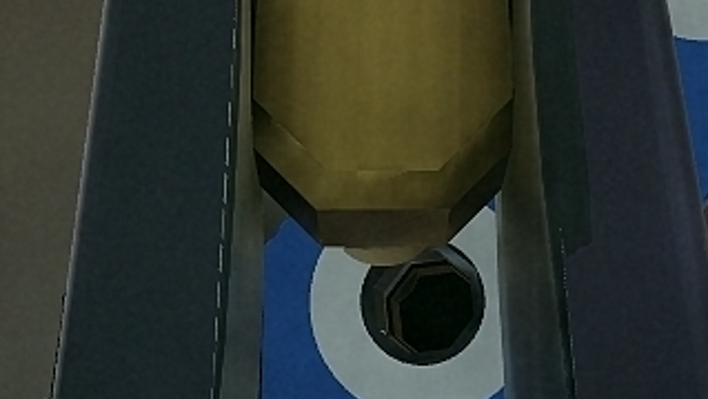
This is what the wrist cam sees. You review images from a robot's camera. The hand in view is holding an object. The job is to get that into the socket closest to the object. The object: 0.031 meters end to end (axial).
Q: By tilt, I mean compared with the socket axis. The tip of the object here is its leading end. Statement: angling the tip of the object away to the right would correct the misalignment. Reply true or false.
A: true
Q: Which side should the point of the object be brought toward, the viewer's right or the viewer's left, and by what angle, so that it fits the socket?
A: The viewer's right, 7°
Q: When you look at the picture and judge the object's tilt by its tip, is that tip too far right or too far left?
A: The tip is too far left.
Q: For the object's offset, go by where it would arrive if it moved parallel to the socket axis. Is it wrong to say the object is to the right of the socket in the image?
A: No
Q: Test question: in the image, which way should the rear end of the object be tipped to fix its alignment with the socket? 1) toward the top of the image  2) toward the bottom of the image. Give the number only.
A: 2
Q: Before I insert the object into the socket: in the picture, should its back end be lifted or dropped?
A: Dropped
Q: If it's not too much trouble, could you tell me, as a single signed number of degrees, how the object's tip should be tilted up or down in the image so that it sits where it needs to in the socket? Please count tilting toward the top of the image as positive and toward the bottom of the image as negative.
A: +8°
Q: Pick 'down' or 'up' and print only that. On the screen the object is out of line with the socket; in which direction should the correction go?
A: down
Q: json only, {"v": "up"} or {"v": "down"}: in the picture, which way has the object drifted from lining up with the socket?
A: {"v": "up"}
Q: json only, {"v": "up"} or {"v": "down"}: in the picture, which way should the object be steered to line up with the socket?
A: {"v": "down"}
